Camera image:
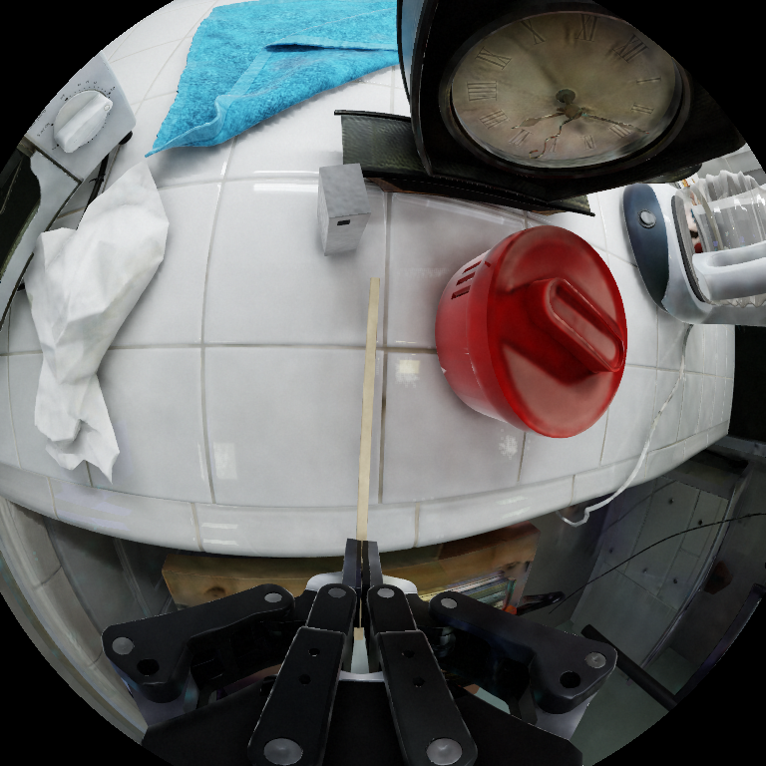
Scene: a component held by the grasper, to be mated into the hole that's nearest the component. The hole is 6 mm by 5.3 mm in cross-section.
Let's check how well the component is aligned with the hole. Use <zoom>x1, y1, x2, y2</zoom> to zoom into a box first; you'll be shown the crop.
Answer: <zoom>300, 190, 440, 330</zoom>
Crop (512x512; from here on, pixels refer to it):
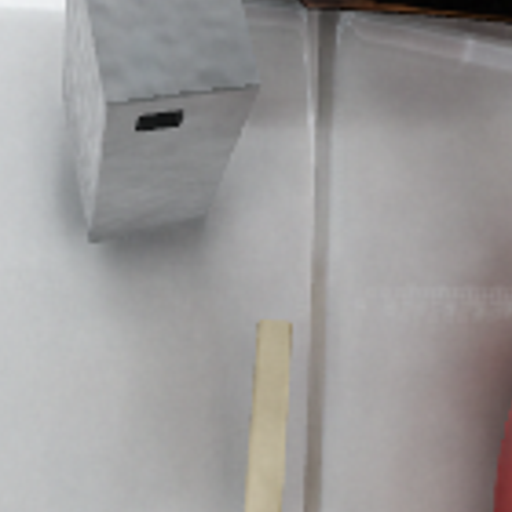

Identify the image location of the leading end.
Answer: [275, 326]

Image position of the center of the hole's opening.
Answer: [160, 121]

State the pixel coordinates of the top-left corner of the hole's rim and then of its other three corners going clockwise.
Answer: [138, 115], [186, 109], [181, 126], [134, 132]

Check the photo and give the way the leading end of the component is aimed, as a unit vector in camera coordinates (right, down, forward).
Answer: [0.05, -0.99, 0.11]

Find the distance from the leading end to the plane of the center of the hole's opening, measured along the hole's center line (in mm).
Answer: 28.6 mm

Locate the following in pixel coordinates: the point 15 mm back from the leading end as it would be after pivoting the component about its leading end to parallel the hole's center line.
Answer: [299, 439]

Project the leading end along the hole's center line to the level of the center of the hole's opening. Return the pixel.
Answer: [231, 126]

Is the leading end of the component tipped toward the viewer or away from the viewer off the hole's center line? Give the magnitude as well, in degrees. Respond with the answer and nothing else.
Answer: away, 14°

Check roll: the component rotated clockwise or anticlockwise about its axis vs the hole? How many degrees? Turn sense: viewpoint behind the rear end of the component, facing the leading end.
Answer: Can't tell exactly from this view: probably between 19° clockwise and 29° anticlockwise. A closer look or another angle would help.

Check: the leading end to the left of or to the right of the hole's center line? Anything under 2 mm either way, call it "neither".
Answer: right

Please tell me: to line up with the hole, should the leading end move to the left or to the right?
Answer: left

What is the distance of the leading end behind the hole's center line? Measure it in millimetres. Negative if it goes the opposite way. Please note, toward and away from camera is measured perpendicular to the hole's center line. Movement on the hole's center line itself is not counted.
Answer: +6.9

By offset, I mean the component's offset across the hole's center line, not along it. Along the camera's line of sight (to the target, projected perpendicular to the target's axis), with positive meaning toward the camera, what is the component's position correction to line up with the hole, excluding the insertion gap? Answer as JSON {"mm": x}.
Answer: {"mm": 6.9}

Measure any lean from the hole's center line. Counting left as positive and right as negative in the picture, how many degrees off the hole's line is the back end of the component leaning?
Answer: 14°

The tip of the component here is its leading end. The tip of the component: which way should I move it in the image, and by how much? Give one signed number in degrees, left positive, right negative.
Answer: 14°
